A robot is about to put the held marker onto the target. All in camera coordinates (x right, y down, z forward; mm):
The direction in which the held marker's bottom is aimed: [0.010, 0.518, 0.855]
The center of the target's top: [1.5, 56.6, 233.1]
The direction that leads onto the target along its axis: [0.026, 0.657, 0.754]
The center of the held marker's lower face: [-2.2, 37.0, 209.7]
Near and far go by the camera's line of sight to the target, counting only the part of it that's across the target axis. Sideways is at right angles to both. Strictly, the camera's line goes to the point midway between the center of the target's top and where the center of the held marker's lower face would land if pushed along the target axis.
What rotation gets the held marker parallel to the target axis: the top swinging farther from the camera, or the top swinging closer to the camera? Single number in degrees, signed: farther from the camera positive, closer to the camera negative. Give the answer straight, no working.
+10
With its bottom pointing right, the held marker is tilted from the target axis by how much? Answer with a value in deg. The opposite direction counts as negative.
0
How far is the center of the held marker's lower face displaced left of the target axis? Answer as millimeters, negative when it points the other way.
+2.9
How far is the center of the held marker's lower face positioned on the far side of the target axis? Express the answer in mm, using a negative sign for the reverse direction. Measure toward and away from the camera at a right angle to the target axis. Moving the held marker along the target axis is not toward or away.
-0.4
